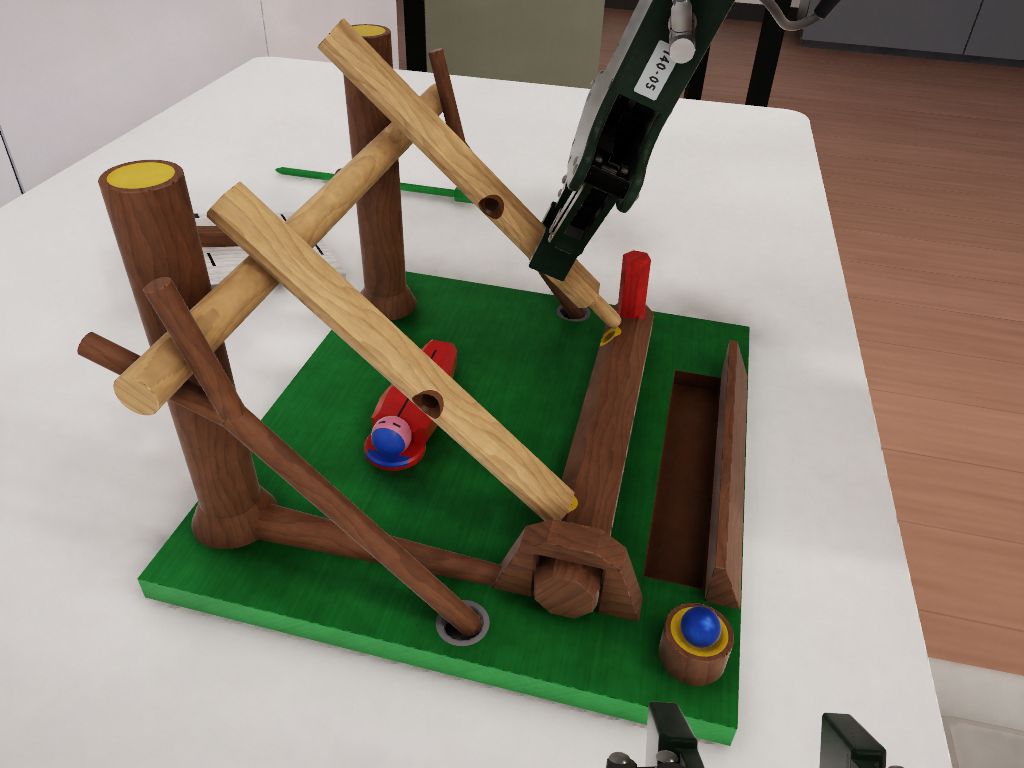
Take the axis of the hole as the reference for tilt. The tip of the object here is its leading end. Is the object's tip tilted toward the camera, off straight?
No.
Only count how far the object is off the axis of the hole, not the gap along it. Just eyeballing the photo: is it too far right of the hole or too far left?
It's too far right.
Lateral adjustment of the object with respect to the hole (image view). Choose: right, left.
Left
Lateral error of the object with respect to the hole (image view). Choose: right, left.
Right
